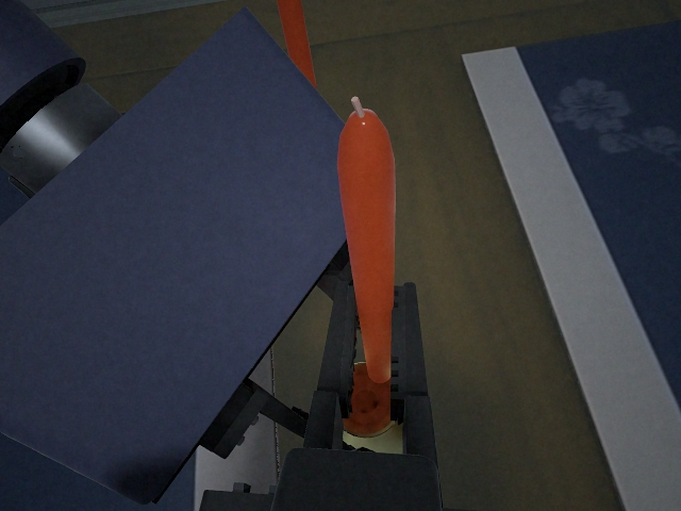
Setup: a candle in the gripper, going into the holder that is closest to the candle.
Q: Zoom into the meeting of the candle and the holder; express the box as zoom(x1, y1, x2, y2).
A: zoom(290, 290, 470, 470)
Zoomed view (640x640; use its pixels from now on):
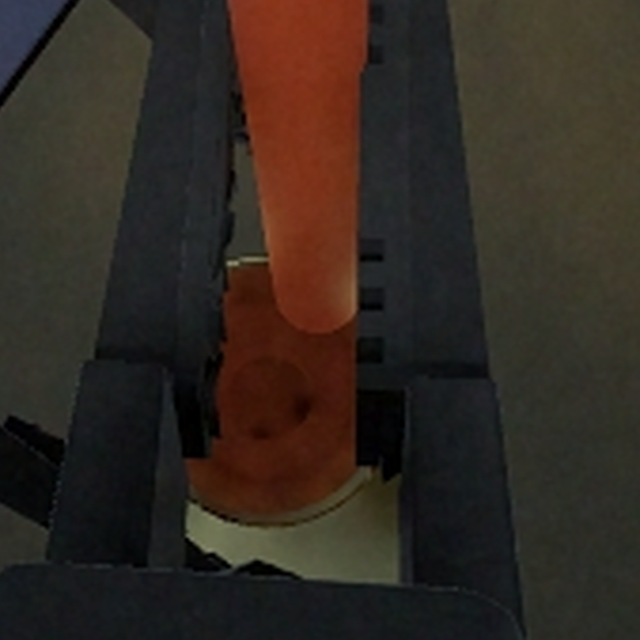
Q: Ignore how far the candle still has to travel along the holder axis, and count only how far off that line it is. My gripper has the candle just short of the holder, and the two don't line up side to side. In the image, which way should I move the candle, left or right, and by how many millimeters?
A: Left, 7.4 mm
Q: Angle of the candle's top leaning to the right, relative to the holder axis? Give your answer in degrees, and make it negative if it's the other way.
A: 0
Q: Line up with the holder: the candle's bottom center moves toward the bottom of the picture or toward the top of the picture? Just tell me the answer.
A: Down
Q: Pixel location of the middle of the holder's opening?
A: (265, 384)
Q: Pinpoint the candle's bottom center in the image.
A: (317, 291)
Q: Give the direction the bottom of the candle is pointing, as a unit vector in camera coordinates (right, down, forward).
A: [0.09, 0.47, 0.88]
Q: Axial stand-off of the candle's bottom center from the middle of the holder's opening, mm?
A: Hard to tell when looking along the axis: about 0 to 21 mm. A look from the side would help.
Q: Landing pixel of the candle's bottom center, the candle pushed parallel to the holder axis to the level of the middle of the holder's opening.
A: (317, 295)
